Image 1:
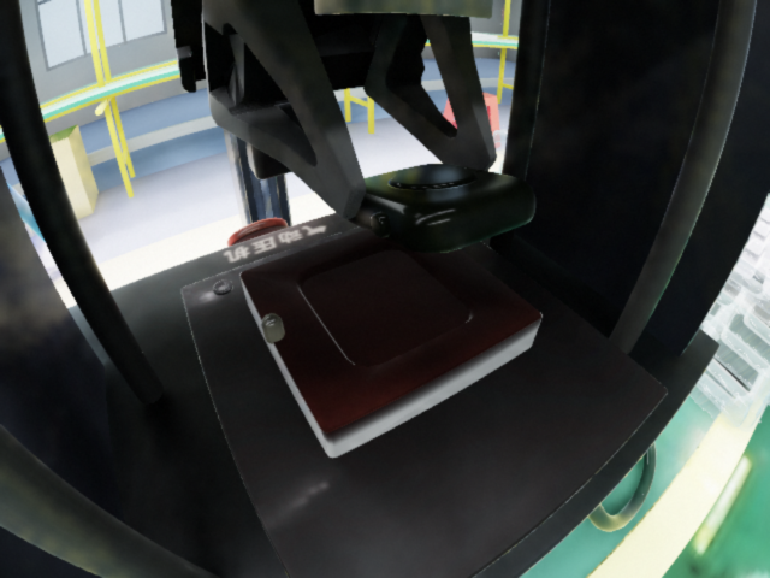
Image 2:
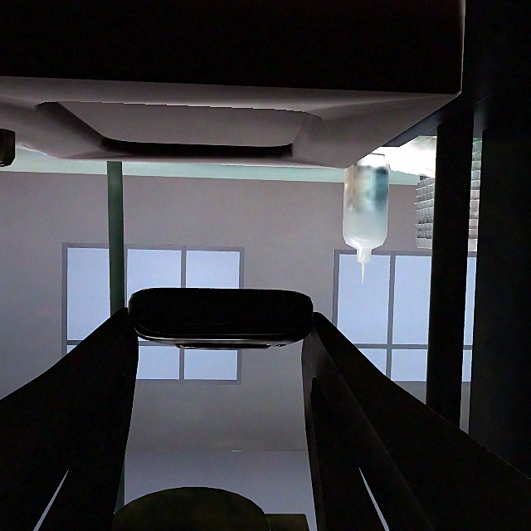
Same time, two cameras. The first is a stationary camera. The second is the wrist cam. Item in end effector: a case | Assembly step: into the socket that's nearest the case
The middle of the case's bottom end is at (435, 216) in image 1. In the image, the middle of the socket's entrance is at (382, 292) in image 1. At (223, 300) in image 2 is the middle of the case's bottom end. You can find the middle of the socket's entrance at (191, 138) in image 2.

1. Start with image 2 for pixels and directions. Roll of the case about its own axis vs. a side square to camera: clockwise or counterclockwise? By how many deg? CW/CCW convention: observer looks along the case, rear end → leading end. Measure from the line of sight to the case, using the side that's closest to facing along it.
Counterclockwise, 2°

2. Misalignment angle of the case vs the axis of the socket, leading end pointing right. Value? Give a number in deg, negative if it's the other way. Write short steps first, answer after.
Leading end at (223, 300)
10 mm back along its center line: (222, 342)
If it were straight, that would be at (222, 341)
The difference has a component of 0.5 px left
At about 4.24 px/mm, that's 0.5 / 4.24 = 0.1 mm
Its rear end leans asin(0.1 / 10) = 1° that way, so its leading end points right
So: 1

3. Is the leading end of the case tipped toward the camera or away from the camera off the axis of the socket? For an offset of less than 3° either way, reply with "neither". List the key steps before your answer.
Leading end at (223, 300)
10 mm back along its center line: (222, 342)
If it were straight, that would be at (222, 341)
The difference has a component of 2.0 px toward the camera
At about 0.86 px/mm, that's 2.0 / 0.86 = 2.3 mm
Its rear end leans asin(2.3 / 10) = 13° that way, so its leading end points away from the camera
So: Away

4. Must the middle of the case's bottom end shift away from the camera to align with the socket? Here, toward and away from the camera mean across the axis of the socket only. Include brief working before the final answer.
Image 2: leading end at (223, 300), socket at (191, 138)
Image 1: leading end at (435, 216), socket at (382, 292)
Let g be the gap along the axis, d the offset away from image 2's camera, and s the offset to the right in image 2
s ≈ 7.7 mm
In image 2 it looks 37.1 mm out along the axis: 0.98 g + 0.18 d - 0.01 s = 37.1
In image 1 it looks 19.8 mm out along the axis: 0.76 g - 0.58 d + 0.31 s = 19.8
Solving: g = 35.0 mm, d = 15.9 mm
So: No

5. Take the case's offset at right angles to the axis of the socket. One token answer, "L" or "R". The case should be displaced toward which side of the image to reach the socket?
L

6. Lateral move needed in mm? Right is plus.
-7.7 mm
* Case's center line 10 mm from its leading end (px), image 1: (433, 179)
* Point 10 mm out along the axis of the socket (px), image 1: (382, 268)
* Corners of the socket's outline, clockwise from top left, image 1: (288, 274), (399, 236), (487, 311), (357, 375)
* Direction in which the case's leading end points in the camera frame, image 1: [0.12, 0.87, 0.48]
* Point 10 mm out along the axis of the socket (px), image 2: (190, 187)
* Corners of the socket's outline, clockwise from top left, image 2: (15, 99), (330, 111), (295, 160), (105, 154)
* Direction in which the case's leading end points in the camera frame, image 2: [0.01, -0.98, 0.18]
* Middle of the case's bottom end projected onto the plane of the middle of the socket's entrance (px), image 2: (227, 152)
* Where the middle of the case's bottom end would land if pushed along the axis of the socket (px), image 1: (426, 313)

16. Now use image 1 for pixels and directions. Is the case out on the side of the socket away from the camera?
No

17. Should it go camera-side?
No.
